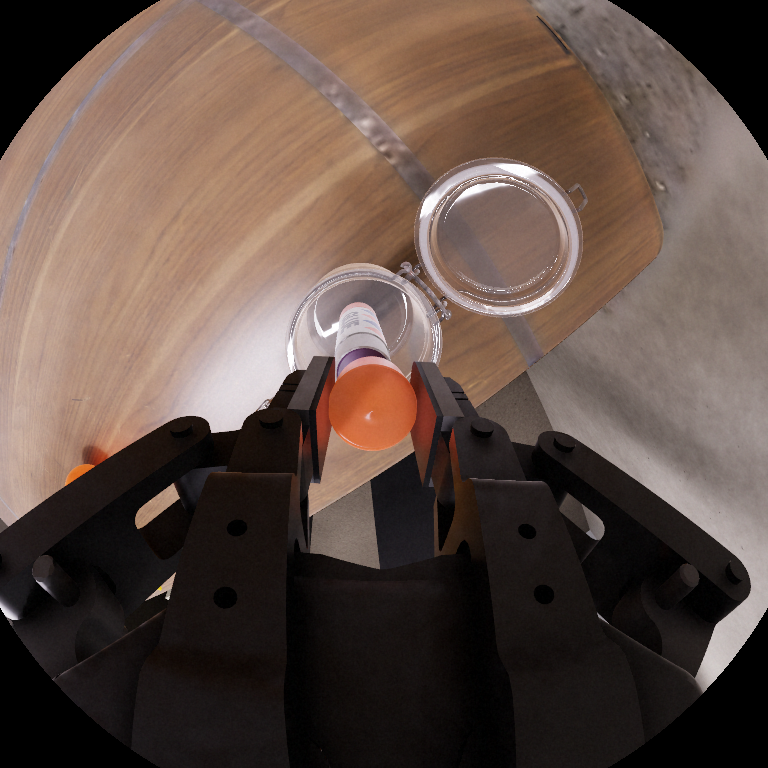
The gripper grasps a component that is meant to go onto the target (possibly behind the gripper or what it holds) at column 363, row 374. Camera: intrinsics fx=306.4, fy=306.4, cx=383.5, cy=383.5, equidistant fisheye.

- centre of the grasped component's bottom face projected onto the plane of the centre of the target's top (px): (368, 375)
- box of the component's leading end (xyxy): [334, 356, 407, 427]
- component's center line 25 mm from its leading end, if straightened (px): (377, 430)
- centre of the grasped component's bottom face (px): (371, 392)
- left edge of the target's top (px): (334, 378)

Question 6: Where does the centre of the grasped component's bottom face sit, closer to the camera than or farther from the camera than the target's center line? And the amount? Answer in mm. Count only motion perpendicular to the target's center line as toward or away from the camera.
farther, 0.6 mm

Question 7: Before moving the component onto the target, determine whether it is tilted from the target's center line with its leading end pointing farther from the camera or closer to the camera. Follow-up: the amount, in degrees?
farther, 15 degrees

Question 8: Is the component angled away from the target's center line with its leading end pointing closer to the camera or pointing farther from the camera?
farther
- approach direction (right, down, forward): [-0.10, -0.43, 0.90]
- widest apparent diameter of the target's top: 60 px
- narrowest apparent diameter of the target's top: 54 px

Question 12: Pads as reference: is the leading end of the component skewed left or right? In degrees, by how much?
0 degrees
